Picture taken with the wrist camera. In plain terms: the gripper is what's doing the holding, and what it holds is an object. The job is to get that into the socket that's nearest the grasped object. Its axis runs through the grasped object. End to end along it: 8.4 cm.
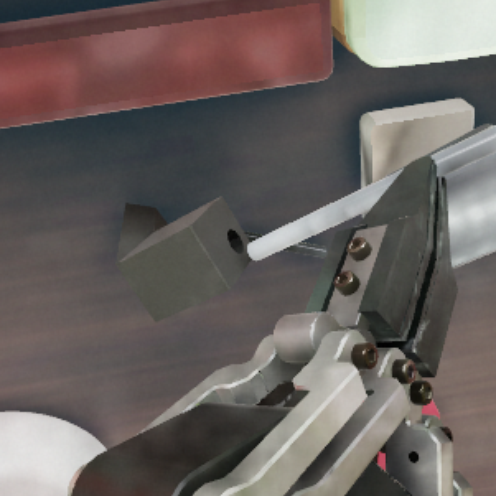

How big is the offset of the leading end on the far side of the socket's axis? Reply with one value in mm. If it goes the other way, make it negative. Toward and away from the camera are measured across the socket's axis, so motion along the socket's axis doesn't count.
0
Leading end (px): (252, 252)
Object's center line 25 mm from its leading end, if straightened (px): (315, 222)
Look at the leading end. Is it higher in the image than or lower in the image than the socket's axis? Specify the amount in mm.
6 mm lower
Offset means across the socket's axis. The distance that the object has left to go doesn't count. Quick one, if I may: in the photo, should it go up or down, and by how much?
Up, 6 mm
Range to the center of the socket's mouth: 20.1 cm
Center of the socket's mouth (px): (235, 241)
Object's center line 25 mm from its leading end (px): (313, 223)
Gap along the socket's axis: 4 mm
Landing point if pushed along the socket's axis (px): (243, 256)
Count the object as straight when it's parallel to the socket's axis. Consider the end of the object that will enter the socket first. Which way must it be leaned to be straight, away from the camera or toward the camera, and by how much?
Toward the camera, 5°
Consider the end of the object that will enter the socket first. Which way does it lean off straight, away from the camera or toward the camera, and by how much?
Away from the camera, 5°
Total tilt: 5 degrees
